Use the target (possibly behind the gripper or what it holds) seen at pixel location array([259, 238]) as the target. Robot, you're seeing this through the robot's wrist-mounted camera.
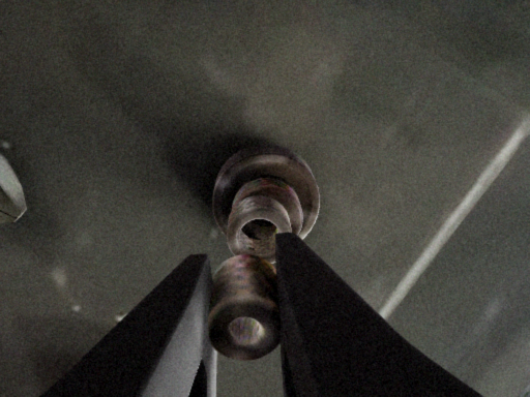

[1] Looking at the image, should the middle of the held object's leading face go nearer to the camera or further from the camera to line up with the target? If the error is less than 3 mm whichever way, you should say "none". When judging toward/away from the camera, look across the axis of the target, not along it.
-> Further
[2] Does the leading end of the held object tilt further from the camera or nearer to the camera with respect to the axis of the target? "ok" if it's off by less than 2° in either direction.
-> ok
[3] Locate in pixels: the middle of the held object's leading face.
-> (246, 281)
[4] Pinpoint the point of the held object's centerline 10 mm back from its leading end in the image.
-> (245, 321)
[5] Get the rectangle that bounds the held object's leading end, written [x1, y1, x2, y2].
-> [212, 252, 280, 309]
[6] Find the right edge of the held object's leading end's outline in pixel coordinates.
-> (280, 280)
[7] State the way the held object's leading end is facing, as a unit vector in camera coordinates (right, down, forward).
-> [-0.03, -0.39, 0.92]
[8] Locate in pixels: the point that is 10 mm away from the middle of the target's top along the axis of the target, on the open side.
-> (260, 259)
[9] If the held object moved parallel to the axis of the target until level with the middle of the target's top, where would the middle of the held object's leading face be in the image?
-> (246, 209)
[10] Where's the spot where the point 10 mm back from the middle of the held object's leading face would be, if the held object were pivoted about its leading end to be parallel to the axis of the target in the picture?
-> (245, 320)
